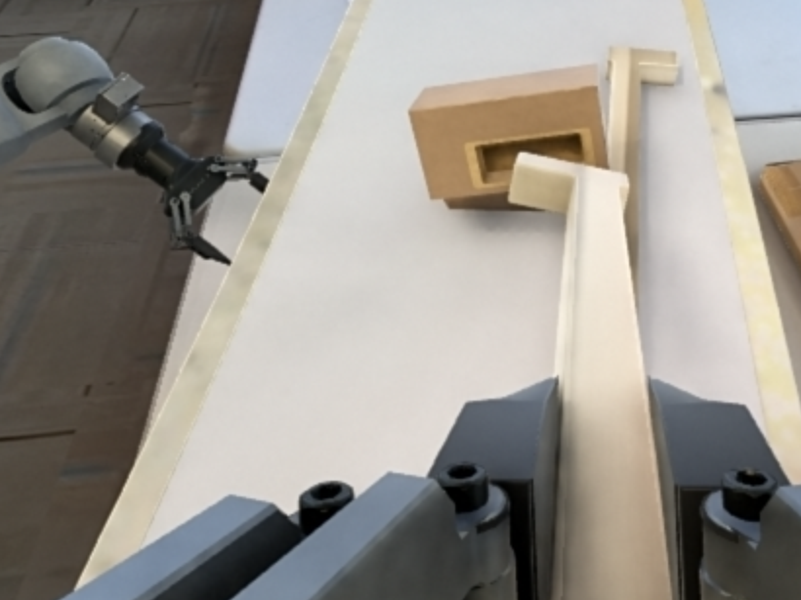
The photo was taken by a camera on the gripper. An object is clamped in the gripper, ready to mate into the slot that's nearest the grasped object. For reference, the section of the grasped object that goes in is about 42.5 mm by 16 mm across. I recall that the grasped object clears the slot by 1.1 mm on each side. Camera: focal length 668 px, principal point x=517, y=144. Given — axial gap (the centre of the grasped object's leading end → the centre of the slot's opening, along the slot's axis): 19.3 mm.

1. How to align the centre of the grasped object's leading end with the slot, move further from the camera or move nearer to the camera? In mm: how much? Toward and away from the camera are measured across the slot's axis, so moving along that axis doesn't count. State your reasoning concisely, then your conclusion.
Leading end at x=569, y=181, slot at x=530, y=159
Gap along the axis ≈ 19.3 mm
Pushed straight in, it lands at x=570, y=160
Its miss has a component of 4.6 px nearer to the camera
Scale that way ≈ 2.18 px/mm
Offset = 4.6 / 2.18 = 2.1 mm
Answer: Further, 2.1 mm
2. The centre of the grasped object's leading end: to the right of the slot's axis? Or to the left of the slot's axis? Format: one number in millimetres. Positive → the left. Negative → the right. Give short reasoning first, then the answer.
Leading end at x=569, y=181, slot at x=530, y=159
Gap along the axis ≈ 19.3 mm
Pushed straight in, it lands at x=570, y=160
Its miss has a component of 40.2 px to the right
Scale that way ≈ 2.41 px/mm
Offset = 40.2 / 2.41 = 16.7 mm
Answer: -16.7
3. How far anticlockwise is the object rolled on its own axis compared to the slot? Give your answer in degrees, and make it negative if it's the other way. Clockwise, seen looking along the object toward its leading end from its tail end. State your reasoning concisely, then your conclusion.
Across its leading end, its midline runs from x=515, y=170 to x=622, y=192
Matched to the slot, that would run from x=515, y=187 to x=623, y=174
So it's rolled about 20° clockwise
Answer: -20
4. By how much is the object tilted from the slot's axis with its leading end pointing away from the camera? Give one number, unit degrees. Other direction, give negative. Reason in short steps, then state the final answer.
Leading end at x=569, y=181
50 mm back along its center line: x=564, y=230
If it were straight, that would be at x=563, y=250
The difference has a component of 19.5 px nearer to the camera
At about 2.71 px/mm, that's 19.5 / 2.71 = 7.2 mm
Its tail end leans asin(7.2 / 50) = 8° that way, so its leading end points further from the camera
Answer: 8
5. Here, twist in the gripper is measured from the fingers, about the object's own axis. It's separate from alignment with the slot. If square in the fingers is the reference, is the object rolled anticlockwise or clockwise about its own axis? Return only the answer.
Clockwise
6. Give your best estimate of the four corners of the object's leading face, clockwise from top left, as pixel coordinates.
x=519, y=150, x=627, y=173, x=618, y=211, x=511, y=189
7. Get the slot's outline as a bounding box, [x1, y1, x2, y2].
[474, 132, 586, 184]
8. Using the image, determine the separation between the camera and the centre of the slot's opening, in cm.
27.9 cm
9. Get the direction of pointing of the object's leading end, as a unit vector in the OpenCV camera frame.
[0.10, -0.26, 0.96]
